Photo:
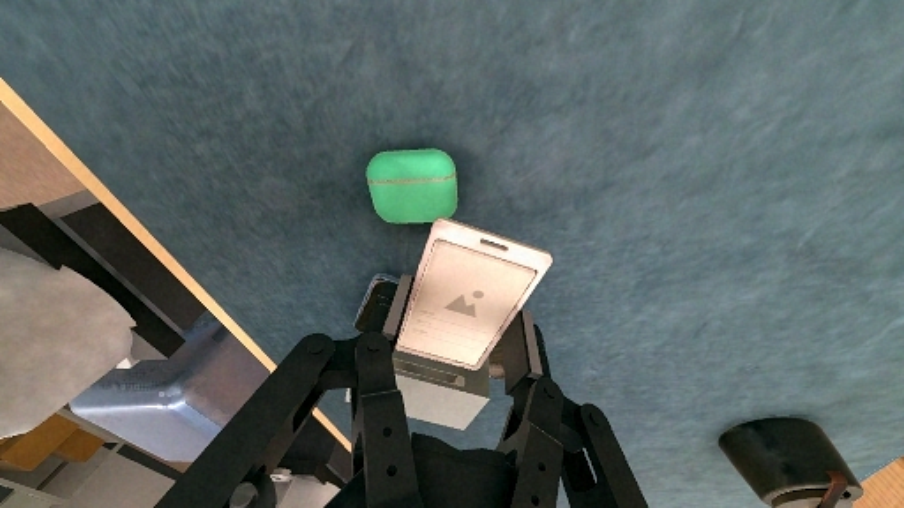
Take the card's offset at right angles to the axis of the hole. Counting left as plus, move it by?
7.7 mm
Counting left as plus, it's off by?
-7.7 mm
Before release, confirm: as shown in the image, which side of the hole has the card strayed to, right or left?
Right
